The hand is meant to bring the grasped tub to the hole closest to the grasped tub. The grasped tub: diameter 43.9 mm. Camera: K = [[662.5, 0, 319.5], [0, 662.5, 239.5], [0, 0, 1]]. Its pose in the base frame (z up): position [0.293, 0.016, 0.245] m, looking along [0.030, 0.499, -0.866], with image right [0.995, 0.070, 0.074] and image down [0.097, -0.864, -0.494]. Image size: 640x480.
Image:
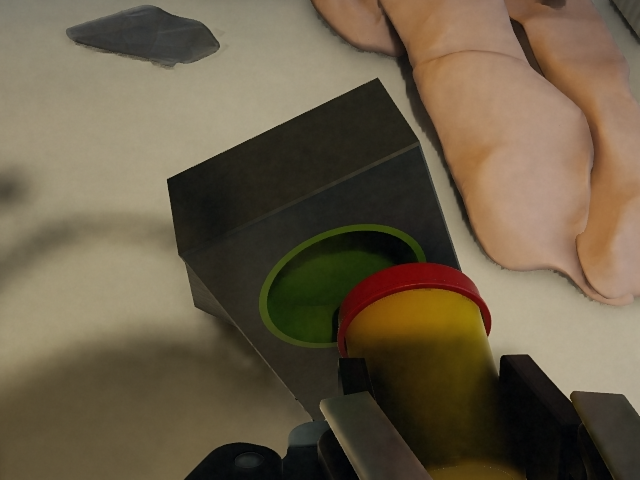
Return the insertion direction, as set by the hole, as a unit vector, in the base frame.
[-0.30, 0.90, -0.31]
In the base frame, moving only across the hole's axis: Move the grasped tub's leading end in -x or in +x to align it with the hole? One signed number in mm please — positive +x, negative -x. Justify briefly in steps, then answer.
Move right ≈ -14.6 mm, along [0.87, 0.39, 0.30]
Move away from the camera ≈ -14.1 mm, along [0.39, -0.18, -0.90]
x: -14.6 × 0.87 + -14.1 × 0.39 = -18.2 mm
Answer: -18.2
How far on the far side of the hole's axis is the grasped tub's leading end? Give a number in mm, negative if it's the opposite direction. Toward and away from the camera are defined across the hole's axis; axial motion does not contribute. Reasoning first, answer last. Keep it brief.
Leading end at (408, 311), hole at (344, 290)
Gap along the axis ≈ 4.9 mm
Pushed straight in, it lands at (402, 298)
Its miss has a component of 30.5 px away from the camera
Scale that way ≈ 2.16 px/mm
Offset = 30.5 / 2.16 = 14.1 mm
Answer: +14.1
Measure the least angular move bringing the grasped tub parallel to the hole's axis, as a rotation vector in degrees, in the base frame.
[-1, 3, 10]
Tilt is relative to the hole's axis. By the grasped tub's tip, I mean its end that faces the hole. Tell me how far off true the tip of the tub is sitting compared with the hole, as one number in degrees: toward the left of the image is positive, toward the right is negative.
-10°
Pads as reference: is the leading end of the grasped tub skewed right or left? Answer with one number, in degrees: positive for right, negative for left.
-3
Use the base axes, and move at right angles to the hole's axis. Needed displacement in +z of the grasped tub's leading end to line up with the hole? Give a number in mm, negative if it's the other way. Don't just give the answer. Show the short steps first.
Move right ≈ -14.6 mm, along [0.87, 0.39, 0.30]
Move away from the camera ≈ -14.1 mm, along [0.39, -0.18, -0.90]
z: -14.6 × 0.3 + -14.1 × -0.9 = 8.3 mm
Answer: +8.3
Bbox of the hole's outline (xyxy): [266, 231, 419, 343]
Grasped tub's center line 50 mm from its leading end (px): (445, 470)
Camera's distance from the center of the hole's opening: 19.0 cm
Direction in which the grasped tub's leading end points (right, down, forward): [-0.08, -0.68, 0.73]
